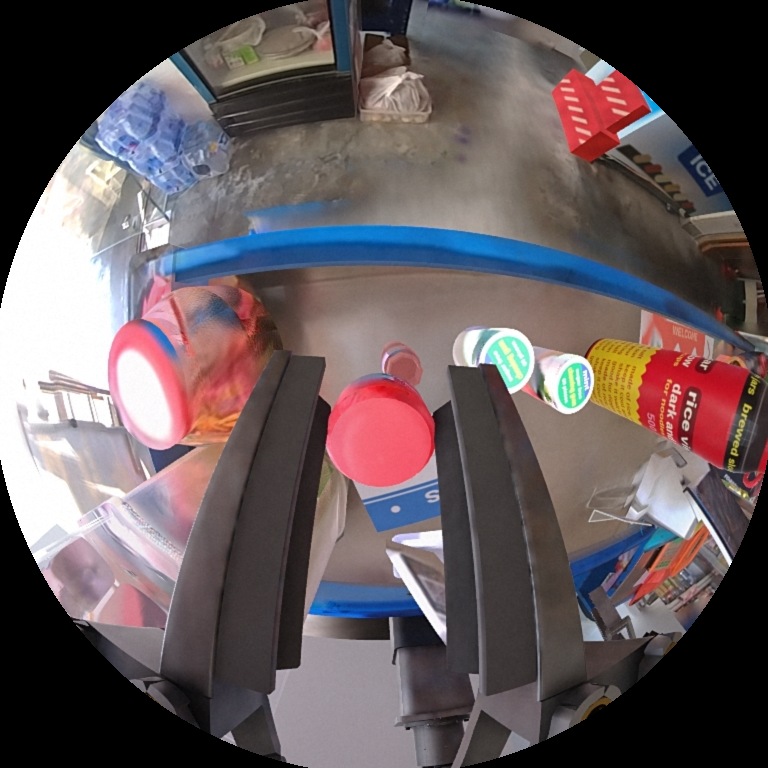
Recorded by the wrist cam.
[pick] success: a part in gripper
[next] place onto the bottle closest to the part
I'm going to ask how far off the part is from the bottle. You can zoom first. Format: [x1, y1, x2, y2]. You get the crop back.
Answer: [300, 310, 490, 500]
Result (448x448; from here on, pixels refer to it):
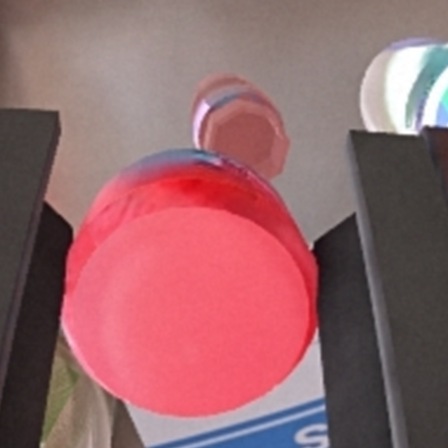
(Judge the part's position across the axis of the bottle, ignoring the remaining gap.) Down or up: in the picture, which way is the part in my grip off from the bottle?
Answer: up
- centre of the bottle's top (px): (248, 148)
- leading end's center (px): (188, 254)
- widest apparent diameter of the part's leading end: 216 px
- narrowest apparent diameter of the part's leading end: 201 px
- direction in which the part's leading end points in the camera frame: [-0.02, -0.24, 0.97]
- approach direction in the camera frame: [-0.03, -0.23, 0.97]
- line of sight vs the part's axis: 21.0°
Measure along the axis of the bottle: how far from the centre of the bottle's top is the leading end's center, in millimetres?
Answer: Hard to tell when looking along the axis: about 82 to 101 mm. A side view would help.
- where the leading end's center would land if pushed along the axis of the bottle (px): (183, 134)
